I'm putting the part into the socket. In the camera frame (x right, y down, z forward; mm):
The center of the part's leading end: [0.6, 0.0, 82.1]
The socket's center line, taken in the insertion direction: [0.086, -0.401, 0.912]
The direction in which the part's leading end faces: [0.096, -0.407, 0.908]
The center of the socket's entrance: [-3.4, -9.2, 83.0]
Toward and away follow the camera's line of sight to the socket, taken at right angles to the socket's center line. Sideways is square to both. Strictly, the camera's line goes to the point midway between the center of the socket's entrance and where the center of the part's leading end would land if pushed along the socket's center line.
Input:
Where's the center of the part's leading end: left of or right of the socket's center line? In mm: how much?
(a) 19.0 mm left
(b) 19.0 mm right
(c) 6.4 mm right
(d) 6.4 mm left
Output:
c
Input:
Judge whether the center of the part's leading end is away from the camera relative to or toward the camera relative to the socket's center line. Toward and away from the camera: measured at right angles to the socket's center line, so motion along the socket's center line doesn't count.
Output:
Away
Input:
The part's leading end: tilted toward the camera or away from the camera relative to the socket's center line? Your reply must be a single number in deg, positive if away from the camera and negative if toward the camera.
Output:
-1
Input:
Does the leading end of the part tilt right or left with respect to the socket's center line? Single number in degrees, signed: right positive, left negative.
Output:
0
